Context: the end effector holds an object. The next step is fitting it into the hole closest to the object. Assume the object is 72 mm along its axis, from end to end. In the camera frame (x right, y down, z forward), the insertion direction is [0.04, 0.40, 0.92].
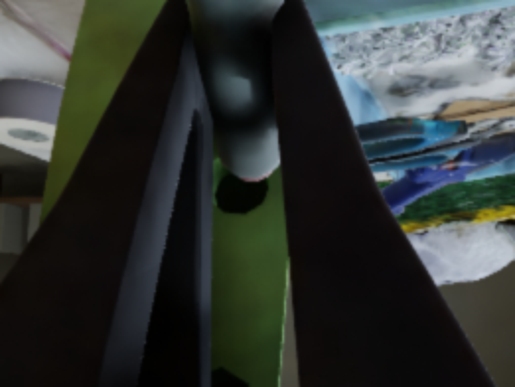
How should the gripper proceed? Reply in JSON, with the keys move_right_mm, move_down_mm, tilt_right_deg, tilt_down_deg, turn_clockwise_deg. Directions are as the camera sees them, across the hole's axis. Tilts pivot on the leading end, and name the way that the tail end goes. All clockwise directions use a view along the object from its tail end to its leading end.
{"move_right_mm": -3.2, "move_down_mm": 2.6, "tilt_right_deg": 2, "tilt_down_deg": 14, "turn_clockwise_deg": 0}
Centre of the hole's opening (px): (237, 182)
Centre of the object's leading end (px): (253, 167)
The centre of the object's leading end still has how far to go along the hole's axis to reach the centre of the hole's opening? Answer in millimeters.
Hard to tell from nearly end-on: about 0 to 7 mm. A side view would help.
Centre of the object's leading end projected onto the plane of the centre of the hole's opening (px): (254, 168)
